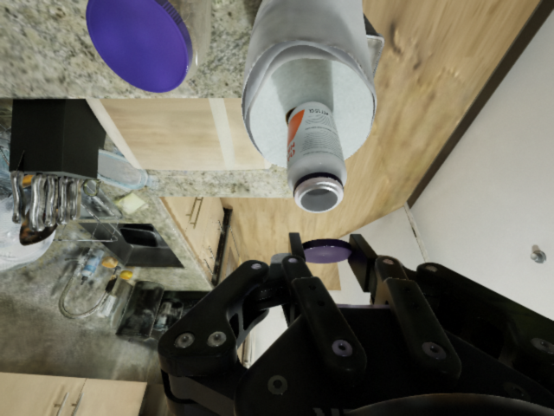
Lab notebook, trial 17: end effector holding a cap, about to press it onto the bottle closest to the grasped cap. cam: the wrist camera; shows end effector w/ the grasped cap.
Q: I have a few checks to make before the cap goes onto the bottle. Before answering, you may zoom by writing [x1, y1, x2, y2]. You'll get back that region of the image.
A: [270, 160, 410, 300]
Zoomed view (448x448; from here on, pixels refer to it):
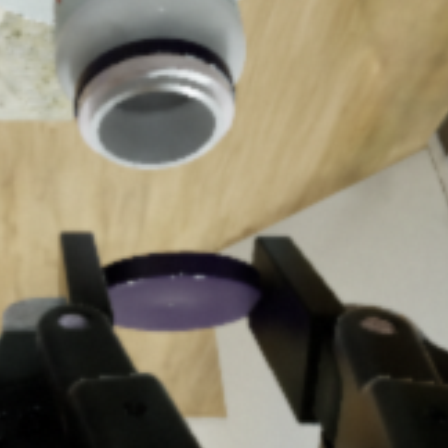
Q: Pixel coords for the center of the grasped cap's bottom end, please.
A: x=172, y=284
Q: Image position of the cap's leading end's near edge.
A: x=168, y=251
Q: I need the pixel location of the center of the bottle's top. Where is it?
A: x=156, y=130
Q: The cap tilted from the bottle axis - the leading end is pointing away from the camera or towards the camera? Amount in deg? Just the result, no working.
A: 7.8° towards
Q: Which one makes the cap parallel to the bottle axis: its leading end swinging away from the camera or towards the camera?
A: Away
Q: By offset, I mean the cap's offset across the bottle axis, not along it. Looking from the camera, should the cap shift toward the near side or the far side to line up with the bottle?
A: Near side
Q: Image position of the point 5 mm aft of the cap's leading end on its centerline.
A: x=173, y=306
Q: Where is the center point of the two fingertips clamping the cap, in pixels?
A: x=171, y=271
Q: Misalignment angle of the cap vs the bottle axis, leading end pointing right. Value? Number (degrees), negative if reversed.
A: +1.5
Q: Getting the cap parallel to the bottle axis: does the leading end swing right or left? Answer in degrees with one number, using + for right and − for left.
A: -1.5
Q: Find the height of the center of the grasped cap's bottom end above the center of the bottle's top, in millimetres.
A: 36.7
